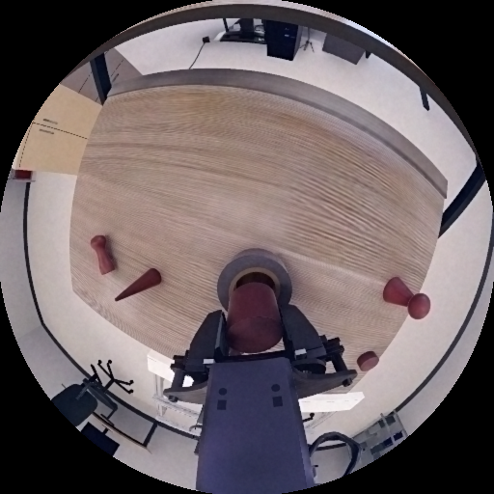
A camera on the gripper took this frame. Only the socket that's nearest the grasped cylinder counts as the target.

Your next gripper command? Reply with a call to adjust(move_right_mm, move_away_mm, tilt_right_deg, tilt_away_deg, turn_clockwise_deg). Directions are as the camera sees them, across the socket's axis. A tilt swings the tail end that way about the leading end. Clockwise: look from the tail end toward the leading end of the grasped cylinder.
adjust(0.9, -1.9, -7, -9, 0)

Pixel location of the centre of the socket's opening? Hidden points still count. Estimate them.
x=254, y=292

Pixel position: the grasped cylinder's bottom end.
x=251, y=301

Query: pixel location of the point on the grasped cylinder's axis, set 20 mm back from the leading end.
x=252, y=317

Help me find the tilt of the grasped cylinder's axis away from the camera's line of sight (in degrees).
38.0

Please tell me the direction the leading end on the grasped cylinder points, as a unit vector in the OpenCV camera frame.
[-0.01, -0.34, 0.94]

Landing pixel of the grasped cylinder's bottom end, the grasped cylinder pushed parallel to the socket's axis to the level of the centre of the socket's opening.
x=252, y=294

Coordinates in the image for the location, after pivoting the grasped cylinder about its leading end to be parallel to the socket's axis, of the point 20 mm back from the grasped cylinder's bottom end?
x=250, y=313

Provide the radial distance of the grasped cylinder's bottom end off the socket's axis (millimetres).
2.1
